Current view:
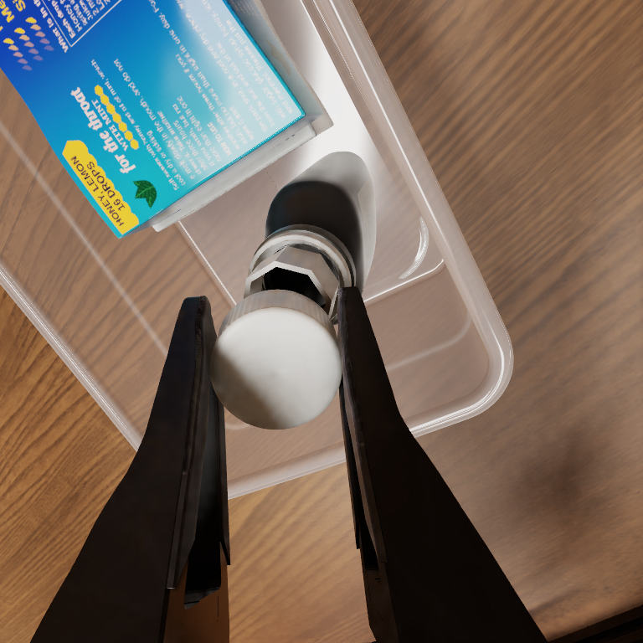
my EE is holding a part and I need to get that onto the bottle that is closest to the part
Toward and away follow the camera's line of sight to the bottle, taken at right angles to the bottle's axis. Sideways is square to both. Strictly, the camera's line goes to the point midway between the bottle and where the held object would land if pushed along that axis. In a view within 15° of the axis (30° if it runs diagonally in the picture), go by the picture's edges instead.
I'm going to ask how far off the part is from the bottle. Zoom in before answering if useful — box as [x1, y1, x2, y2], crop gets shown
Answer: [170, 180, 390, 400]
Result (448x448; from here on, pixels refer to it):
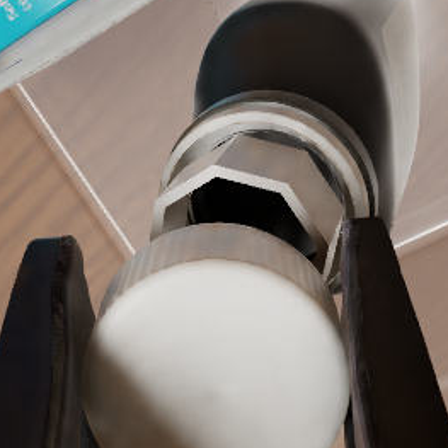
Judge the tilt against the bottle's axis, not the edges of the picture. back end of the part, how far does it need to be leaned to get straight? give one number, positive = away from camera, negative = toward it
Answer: +15.4°
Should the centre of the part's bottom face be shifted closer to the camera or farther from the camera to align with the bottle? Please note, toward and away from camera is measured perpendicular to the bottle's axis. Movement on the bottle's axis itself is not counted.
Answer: Closer
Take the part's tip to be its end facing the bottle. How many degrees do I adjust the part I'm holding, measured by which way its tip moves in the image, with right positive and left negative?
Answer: 8.2°
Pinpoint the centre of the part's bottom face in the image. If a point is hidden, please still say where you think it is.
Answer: (219, 341)
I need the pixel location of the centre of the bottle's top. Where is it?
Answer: (235, 256)
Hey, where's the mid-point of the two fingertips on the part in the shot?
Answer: (210, 260)
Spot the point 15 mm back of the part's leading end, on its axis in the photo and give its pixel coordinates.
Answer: (217, 388)
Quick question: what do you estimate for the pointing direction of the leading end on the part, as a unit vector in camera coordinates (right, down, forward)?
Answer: [-0.07, -0.29, 0.96]
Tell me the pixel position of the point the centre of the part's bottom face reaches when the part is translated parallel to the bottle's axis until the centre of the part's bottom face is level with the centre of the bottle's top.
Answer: (238, 306)
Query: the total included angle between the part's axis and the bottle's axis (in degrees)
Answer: 17.4°
